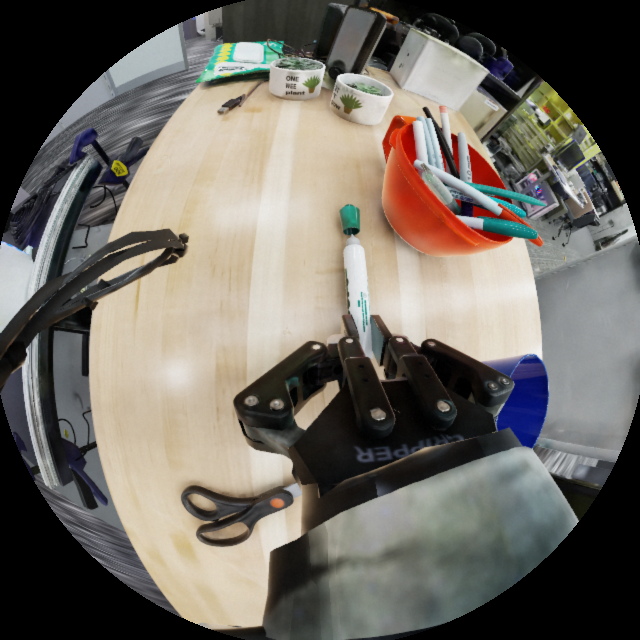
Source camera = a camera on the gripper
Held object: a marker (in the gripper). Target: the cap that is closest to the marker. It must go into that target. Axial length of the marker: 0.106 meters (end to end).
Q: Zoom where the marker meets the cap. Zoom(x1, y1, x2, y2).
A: zoom(290, 200, 390, 300)
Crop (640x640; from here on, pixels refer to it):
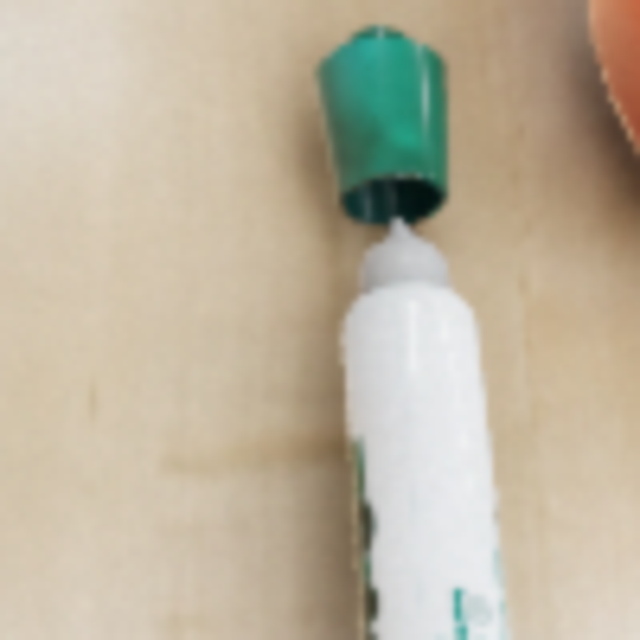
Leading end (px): x=397, y=220
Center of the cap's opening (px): x=393, y=201
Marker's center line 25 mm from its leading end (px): x=414, y=380
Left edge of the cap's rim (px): x=343, y=205
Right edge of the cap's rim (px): x=444, y=197
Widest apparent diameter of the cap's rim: 101 px
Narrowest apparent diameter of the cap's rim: 49 px
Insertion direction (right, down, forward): [-0.03, -0.99, 0.13]
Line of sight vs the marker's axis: 56.3°
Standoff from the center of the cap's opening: 4 mm
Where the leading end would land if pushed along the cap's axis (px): x=395, y=193
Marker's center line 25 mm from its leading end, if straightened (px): x=413, y=387
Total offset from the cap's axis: 2 mm
